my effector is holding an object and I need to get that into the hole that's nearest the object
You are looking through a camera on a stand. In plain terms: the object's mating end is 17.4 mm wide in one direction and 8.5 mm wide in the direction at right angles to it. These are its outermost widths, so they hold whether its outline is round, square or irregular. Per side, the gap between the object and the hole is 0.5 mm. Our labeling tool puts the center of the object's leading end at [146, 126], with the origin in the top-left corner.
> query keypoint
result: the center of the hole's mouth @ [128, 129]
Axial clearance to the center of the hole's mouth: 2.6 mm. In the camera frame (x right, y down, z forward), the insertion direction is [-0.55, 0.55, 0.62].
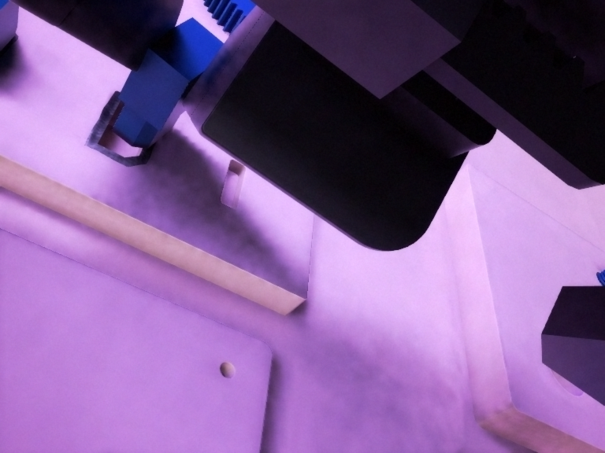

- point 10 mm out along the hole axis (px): [144, 101]
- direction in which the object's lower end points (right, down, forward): [-0.55, 0.56, 0.62]
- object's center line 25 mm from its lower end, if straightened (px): [191, 49]
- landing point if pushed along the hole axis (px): [142, 133]
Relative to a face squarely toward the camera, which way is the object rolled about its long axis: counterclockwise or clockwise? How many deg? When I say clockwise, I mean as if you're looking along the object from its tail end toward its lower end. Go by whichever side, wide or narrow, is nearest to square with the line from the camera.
clockwise, 14.2°
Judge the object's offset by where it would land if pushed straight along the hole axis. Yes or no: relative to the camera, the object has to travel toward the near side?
Yes
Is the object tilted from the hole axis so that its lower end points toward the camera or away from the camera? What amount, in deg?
toward, 0.5°
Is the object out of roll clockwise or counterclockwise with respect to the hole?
clockwise
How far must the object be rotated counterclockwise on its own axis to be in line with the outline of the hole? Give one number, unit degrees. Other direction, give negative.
17.5
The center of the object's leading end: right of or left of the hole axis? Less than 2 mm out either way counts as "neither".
right
